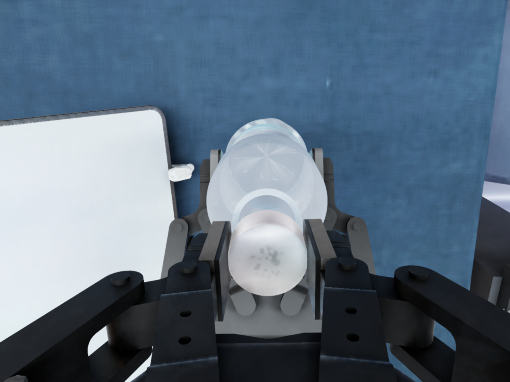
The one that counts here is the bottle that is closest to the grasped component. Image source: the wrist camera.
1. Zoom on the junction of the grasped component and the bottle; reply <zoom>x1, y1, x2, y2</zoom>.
<zoom>190, 150, 360, 320</zoom>
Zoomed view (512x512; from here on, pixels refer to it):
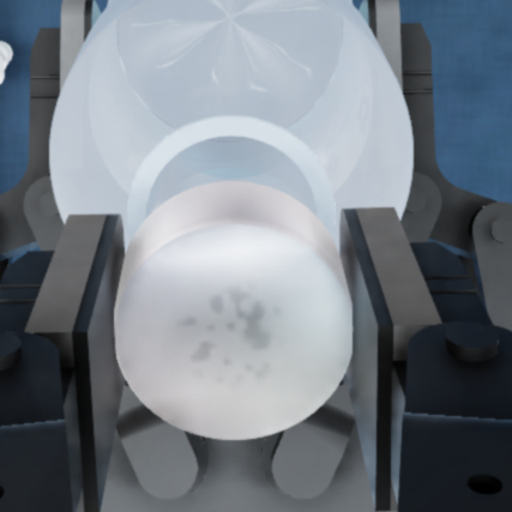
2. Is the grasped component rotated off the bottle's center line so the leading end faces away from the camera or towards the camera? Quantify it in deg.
away, 0.4°
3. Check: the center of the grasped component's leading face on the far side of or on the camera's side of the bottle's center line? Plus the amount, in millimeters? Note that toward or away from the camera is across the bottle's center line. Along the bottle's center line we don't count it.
far side, 2.8 mm
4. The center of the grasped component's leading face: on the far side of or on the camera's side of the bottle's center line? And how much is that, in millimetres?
far side, 2.8 mm
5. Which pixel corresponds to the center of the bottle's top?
[230, 216]
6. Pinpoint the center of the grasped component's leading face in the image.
[232, 285]
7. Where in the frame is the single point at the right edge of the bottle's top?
[336, 216]
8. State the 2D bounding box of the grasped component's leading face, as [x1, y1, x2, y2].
[120, 180, 343, 385]
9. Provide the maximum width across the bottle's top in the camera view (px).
211 px
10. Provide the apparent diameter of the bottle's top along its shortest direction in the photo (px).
195 px
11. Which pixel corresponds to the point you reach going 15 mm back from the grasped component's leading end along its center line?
[233, 336]
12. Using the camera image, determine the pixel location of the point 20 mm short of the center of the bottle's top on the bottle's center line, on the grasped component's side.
[231, 272]
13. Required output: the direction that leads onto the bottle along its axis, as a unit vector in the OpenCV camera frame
[0.03, -0.30, 0.96]
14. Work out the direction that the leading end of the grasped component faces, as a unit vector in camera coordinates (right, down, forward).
[0.02, -0.29, 0.96]
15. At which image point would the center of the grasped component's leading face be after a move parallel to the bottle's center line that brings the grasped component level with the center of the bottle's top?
[231, 234]
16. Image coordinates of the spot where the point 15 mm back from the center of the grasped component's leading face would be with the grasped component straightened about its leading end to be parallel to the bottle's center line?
[232, 337]
